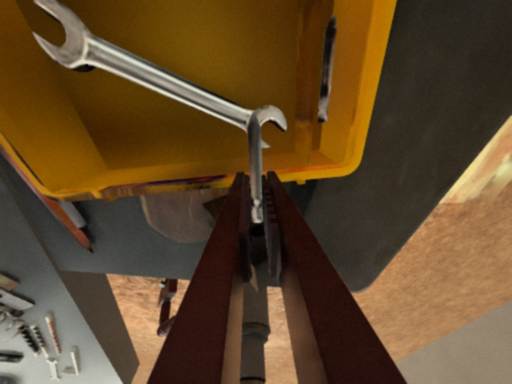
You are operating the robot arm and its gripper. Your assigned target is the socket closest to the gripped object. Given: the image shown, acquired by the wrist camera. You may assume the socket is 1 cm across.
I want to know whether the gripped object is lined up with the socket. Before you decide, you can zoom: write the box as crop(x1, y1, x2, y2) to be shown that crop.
crop(200, 160, 300, 260)
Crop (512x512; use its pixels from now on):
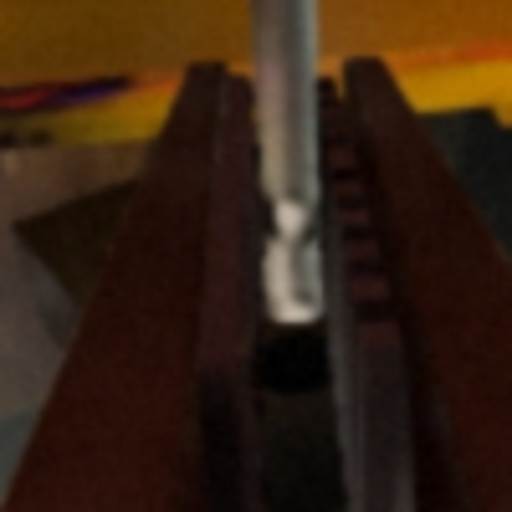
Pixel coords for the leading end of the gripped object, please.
[294, 311]
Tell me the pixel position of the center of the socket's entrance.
[294, 362]
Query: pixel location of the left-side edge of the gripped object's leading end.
[265, 313]
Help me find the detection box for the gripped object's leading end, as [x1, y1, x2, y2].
[265, 298, 324, 325]
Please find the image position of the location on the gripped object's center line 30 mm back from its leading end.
[284, 27]
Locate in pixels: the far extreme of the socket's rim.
[291, 333]
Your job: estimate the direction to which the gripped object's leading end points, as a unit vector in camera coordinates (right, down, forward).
[0.04, 0.96, 0.27]
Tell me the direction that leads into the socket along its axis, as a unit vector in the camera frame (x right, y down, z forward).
[0.10, 0.89, 0.45]
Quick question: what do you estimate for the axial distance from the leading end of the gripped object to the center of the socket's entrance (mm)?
7.2 mm
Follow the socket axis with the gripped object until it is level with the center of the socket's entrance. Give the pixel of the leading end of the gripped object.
[300, 363]
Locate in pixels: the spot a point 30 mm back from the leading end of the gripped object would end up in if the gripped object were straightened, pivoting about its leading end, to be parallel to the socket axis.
[263, 41]
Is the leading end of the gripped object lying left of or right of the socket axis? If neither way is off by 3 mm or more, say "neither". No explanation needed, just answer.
neither
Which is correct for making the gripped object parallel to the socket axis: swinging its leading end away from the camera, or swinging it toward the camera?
Away
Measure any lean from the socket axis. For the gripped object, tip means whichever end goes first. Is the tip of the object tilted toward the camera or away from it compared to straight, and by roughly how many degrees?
Toward the camera, 10.8°
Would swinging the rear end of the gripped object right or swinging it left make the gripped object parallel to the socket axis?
Left
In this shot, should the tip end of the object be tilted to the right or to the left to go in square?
It should be tilted to the right.
